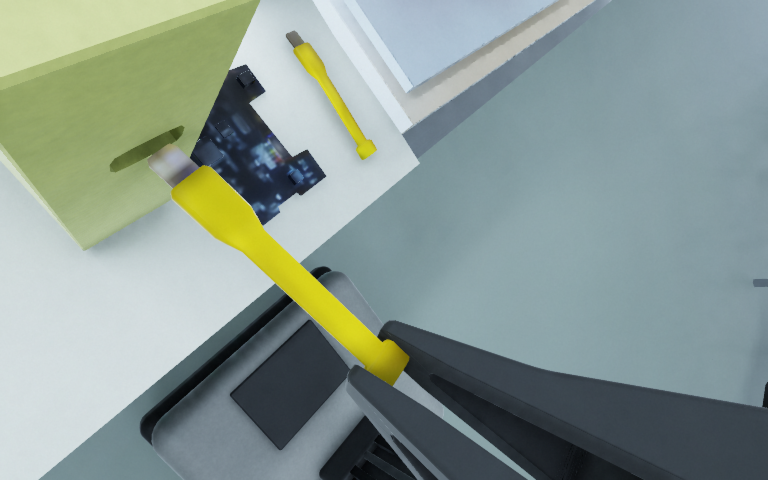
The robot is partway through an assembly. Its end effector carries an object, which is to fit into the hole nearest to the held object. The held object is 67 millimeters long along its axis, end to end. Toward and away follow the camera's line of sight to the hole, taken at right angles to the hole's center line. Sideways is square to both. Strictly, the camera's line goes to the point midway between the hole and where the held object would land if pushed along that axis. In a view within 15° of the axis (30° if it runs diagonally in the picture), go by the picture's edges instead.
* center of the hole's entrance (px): [148, 148]
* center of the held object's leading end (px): [158, 152]
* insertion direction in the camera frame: [-0.55, -0.80, -0.23]
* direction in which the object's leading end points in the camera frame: [-0.68, -0.70, -0.21]
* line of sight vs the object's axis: 74°
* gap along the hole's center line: 2.1 mm
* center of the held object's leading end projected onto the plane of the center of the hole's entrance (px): [150, 142]
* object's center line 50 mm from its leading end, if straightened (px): [315, 347]
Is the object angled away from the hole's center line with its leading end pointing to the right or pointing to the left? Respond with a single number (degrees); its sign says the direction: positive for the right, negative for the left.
-8
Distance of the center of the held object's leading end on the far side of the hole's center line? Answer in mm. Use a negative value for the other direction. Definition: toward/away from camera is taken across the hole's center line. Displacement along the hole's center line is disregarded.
-3.2
